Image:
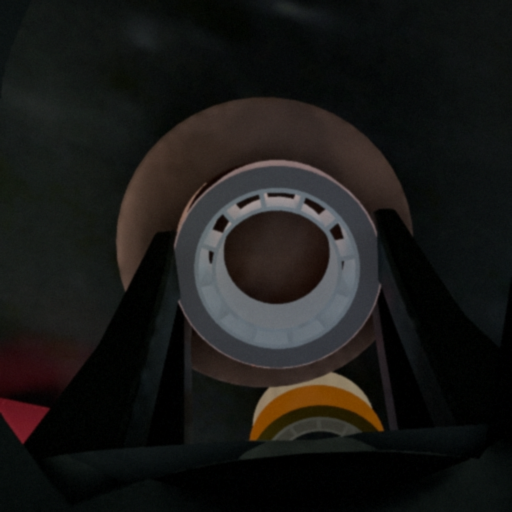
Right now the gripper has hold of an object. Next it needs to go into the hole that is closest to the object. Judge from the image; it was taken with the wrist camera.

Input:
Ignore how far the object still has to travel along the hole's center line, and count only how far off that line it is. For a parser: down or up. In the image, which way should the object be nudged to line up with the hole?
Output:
down
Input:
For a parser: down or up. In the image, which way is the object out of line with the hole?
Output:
up
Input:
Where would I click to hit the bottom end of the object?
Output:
(276, 253)
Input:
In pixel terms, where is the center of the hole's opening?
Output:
(263, 251)
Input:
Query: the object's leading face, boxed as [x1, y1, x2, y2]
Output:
[184, 160, 368, 340]
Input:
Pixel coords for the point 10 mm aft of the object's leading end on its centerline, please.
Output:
(276, 263)
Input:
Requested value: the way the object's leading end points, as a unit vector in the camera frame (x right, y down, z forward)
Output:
[0.04, -0.22, 0.98]
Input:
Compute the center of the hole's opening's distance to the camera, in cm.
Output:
14.0 cm
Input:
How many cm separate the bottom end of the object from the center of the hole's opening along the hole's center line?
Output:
Hard to tell from nearly end-on: roughly 0.20 to 1.70 cm. A look from the side would settle it.
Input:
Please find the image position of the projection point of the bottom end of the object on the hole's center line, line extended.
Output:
(262, 261)
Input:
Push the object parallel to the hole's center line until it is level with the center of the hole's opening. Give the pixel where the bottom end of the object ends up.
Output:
(276, 244)
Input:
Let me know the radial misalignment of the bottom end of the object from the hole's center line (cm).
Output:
0.38
